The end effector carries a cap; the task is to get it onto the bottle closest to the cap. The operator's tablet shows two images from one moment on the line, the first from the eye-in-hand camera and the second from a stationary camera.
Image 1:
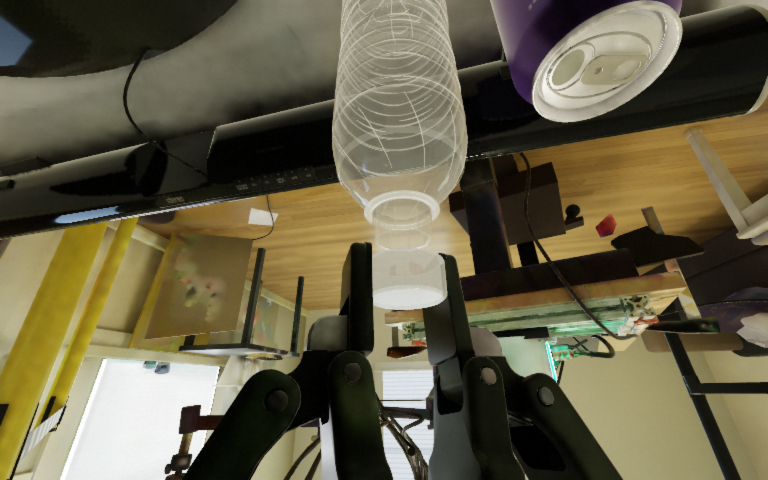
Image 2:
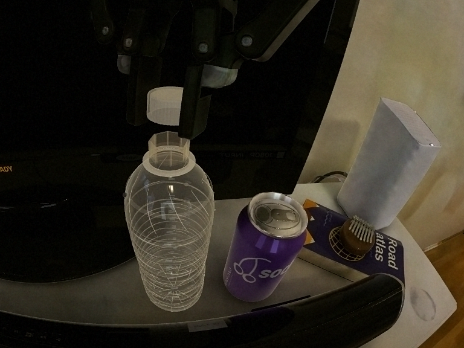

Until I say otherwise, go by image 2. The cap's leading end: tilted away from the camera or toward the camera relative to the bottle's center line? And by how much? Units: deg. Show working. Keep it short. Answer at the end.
If it were straight, the cap would be seen about 67° from end-on
It's seen about 69° from end-on
Its rear end leans 69 - 67 = 2° away from the camera, so its leading end points toward the camera
So: 2 degrees toward

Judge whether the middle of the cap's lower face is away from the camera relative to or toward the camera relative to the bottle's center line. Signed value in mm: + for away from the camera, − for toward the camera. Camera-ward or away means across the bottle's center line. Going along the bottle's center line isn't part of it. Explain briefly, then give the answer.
Image 2: leading end at (172, 115), bottle at (169, 140)
Image 1: leading end at (404, 264), bottle at (402, 240)
Let g be the gap along the axis, d the offset away from image 2's camera, and s the offset to the right in image 2
s ≈ 1.3 mm
In image 2 it looks 14.3 mm out along the axis: 0.87 g + 0.49 d = 14.3
In image 1 it looks 8.8 mm out along the axis: 0.91 g - 0.41 d - 0.06 s = 8.8
Solving: g = 12.7 mm, d = 6.6 mm
So: 6.6

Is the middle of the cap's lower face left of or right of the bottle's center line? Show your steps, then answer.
Leading end at (172, 115), bottle at (169, 140)
Gap along the axis ≈ 12.8 mm
Pushed straight on, it lands at (171, 135)
Its miss has a component of 2.2 px right
Scale that way ≈ 1.71 px/mm
Offset = 2.2 / 1.71 = 1.3 mm
So: Right
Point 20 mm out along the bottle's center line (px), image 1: (404, 288)
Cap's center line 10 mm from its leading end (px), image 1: (405, 290)
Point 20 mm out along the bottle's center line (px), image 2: (170, 107)
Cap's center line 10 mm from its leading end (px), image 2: (173, 98)
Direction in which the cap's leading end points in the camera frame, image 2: [-0.16, 0.81, 0.56]
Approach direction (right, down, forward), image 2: [-0.16, 0.79, 0.59]
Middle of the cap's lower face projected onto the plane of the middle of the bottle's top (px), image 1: (403, 233)

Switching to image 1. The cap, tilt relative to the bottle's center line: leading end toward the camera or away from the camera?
Away
